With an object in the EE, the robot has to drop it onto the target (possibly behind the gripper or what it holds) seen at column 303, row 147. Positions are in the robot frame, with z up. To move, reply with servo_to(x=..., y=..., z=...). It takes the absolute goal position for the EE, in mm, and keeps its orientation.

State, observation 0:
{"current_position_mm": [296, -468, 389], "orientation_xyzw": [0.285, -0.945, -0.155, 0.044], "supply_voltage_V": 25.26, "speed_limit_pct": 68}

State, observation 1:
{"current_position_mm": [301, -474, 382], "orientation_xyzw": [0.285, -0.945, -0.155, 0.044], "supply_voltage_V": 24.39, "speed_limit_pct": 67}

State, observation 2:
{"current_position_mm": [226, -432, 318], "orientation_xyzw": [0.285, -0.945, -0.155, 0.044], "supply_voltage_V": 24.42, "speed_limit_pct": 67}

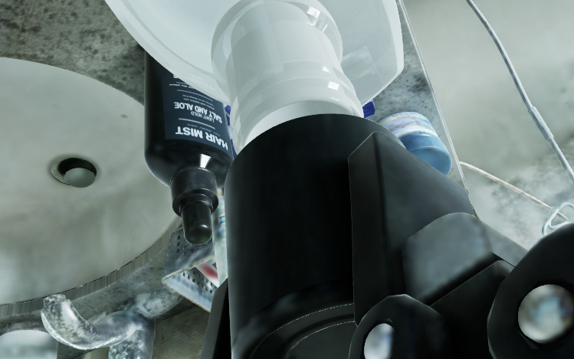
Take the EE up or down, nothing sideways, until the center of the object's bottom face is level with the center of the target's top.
servo_to(x=226, y=-432, z=293)
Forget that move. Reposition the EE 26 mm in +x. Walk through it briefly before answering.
Now at [226, -432, 318]
Move by [26, 0, 0]
x: 226 + 26 = 252
y: -432 + 0 = -432
z: 318 + 0 = 318
Answer: servo_to(x=252, y=-432, z=318)
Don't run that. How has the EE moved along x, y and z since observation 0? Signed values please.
[-70, 36, -71]
